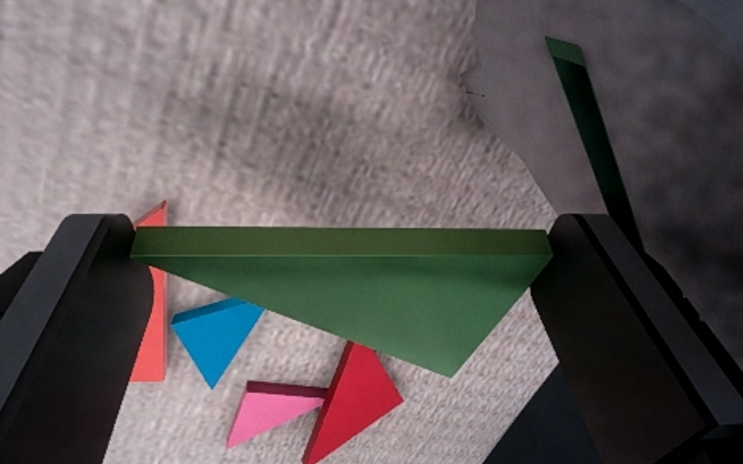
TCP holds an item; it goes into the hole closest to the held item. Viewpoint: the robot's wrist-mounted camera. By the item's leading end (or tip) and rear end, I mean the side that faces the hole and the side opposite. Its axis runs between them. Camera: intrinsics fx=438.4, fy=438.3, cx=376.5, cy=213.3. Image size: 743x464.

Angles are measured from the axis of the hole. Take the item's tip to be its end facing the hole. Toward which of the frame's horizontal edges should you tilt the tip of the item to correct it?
Toward the top edge

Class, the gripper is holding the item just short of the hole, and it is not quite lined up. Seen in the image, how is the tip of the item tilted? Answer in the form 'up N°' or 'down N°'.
down 10°

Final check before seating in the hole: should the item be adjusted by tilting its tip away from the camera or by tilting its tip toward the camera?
It should be adjusted by tilting its tip 19° away from the camera.

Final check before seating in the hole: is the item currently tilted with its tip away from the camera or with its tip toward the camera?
It is tilted with its tip 19° toward the camera.

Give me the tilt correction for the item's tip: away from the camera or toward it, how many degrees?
Away from the camera, 19°
